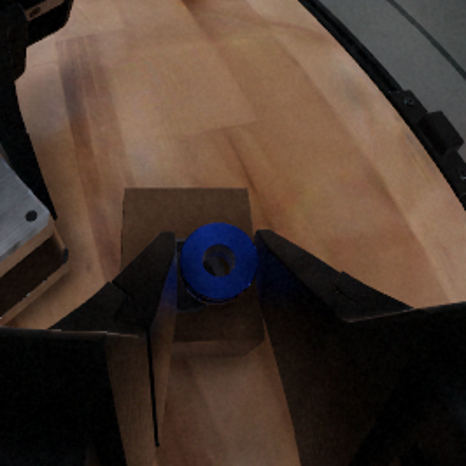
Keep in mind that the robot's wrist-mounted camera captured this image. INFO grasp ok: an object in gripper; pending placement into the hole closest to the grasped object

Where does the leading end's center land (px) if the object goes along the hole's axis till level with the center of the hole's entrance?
(212, 279)
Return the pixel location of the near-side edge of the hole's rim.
(175, 308)
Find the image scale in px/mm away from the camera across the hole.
3.1
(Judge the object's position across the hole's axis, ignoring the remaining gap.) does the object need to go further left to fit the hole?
yes
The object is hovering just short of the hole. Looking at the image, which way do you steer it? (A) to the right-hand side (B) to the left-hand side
B
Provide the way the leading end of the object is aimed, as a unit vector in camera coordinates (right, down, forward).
[0.05, 0.39, 0.92]
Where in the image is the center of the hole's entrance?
(184, 274)
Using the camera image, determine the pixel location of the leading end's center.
(215, 270)
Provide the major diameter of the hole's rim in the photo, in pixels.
74
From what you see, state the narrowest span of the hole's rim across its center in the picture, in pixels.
68
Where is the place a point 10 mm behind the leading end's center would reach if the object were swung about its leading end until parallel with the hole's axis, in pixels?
(220, 256)
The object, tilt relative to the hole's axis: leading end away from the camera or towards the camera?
away
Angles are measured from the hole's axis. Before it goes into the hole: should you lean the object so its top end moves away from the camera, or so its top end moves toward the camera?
away
